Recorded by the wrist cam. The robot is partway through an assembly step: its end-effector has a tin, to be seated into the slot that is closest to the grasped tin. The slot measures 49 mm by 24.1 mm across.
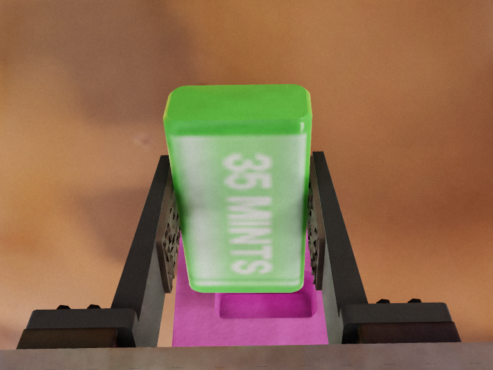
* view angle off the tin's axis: 40°
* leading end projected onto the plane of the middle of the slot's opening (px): (249,304)

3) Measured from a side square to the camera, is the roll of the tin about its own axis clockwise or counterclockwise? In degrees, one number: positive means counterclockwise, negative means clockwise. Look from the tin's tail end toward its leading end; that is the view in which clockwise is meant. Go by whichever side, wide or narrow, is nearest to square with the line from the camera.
-4
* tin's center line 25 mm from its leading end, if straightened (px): (244,246)
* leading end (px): (246,272)

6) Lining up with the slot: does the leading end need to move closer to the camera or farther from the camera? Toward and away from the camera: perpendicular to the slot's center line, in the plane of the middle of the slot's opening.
farther

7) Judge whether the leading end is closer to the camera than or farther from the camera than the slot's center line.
closer

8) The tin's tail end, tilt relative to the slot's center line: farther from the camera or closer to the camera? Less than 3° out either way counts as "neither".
farther
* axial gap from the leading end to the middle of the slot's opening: 36.5 mm

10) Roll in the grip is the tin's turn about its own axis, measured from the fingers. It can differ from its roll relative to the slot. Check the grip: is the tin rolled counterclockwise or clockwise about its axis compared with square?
clockwise
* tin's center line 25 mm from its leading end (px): (244,231)
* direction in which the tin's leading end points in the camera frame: [0.03, 0.76, 0.65]
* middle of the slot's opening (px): (265,293)

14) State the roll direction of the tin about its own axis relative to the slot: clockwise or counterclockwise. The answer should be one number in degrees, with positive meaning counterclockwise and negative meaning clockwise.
-1
